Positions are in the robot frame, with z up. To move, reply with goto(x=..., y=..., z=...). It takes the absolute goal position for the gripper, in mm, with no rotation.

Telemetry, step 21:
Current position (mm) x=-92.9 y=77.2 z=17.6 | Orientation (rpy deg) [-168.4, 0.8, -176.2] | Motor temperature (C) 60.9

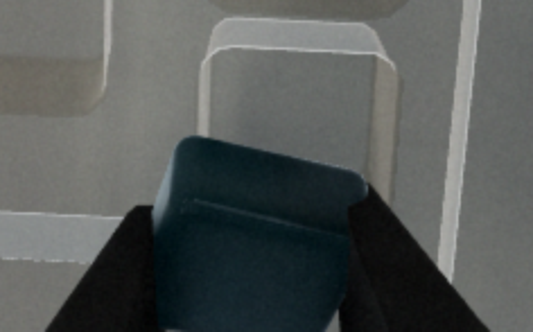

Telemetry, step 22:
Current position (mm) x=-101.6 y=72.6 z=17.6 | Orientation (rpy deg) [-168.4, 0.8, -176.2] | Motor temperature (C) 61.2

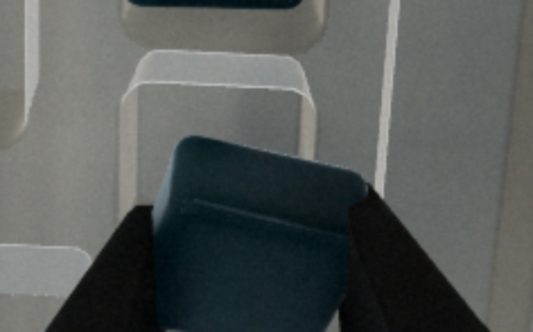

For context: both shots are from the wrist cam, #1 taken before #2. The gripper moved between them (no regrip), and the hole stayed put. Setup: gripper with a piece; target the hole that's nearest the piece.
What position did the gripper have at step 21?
x=-92.9 y=77.2 z=17.6
